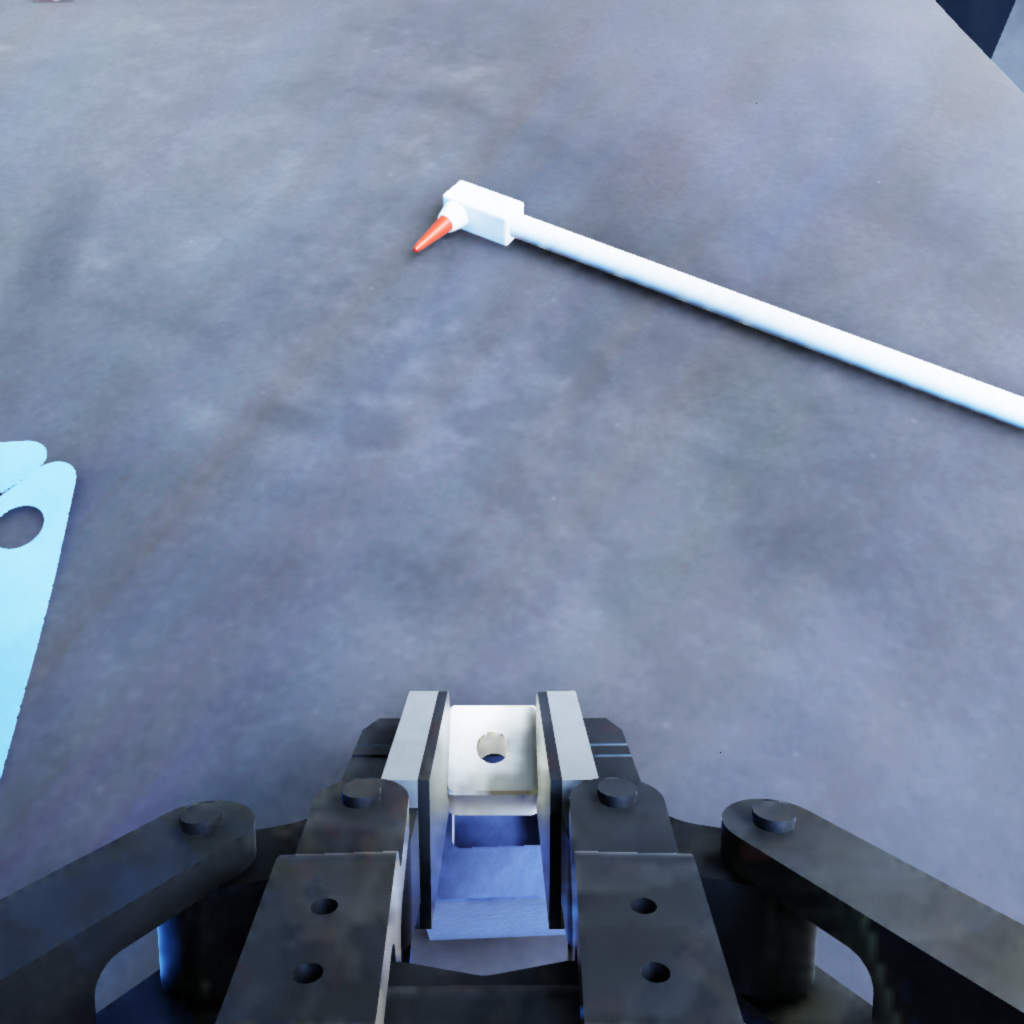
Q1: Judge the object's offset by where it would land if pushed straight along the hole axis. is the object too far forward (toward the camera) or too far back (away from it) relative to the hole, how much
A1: too far back, 2.9 mm

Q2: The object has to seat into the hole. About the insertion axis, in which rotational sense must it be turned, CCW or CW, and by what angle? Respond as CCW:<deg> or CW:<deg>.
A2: CCW:2

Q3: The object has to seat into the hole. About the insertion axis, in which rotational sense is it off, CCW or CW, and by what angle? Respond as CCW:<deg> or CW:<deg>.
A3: CW:2
